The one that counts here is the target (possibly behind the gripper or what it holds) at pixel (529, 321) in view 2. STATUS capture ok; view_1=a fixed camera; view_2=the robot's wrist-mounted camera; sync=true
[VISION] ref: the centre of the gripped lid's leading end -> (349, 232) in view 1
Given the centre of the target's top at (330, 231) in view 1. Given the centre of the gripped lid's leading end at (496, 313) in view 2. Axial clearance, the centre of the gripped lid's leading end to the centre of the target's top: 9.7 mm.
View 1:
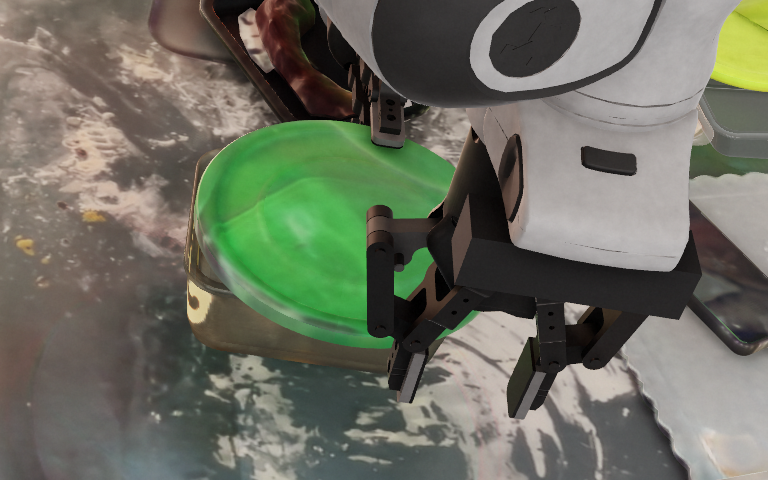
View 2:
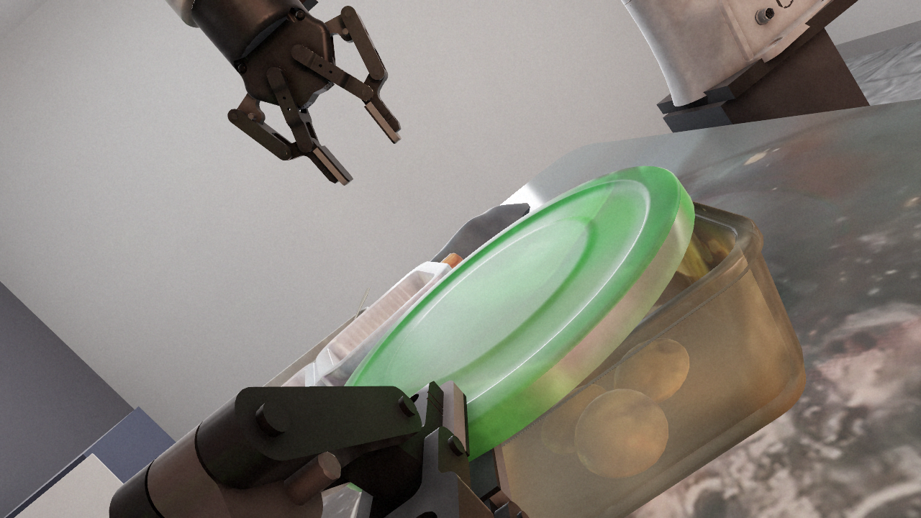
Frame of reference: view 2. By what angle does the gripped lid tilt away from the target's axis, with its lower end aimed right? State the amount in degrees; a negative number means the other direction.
0

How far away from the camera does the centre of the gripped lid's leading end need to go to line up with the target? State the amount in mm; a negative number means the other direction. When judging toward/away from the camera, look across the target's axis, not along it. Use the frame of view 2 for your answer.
-9.7

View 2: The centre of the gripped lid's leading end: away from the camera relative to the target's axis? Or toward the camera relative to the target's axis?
Away

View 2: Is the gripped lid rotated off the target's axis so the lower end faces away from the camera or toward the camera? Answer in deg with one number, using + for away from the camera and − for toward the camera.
0
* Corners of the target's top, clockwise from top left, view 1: (198, 140), (461, 185), (471, 328), (180, 284)
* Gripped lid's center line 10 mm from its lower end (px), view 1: (352, 220)
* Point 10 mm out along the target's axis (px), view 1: (333, 220)
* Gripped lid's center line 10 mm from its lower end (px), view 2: (483, 298)
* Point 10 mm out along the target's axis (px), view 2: (516, 305)
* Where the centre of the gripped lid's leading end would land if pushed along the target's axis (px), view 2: (509, 328)
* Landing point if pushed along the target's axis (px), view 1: (346, 243)

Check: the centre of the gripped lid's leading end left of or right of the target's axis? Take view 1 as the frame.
Right

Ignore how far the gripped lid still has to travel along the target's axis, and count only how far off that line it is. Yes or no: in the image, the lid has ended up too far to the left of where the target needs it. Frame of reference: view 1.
No
